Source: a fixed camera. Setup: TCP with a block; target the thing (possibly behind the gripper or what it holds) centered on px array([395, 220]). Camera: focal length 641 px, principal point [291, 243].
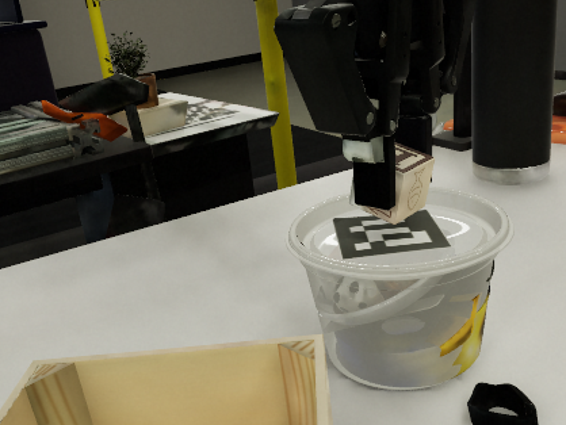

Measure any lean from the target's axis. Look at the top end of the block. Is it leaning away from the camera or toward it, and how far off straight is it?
Toward the camera, 8 degrees
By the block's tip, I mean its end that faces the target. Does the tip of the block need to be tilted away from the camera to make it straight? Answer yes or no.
no
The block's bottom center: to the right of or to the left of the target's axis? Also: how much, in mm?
Left, 4.3 mm
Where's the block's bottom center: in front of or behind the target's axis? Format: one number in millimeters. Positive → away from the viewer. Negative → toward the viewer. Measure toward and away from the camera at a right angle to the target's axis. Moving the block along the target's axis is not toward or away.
-1.5
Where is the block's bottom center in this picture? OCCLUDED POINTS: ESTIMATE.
[386, 205]
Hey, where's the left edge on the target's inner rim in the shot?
[296, 225]
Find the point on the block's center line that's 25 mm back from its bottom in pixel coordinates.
[394, 163]
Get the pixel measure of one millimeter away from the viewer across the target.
0.7
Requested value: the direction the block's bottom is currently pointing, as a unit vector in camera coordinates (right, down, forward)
[-0.08, 0.84, 0.53]
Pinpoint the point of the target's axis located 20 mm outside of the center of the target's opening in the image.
[394, 185]
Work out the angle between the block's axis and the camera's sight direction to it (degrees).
62°
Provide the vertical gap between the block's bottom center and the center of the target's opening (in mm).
9.1 mm
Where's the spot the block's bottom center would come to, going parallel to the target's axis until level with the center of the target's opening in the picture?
[387, 221]
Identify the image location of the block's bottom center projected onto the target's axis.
[395, 204]
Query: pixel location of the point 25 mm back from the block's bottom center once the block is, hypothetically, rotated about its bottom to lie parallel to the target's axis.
[384, 160]
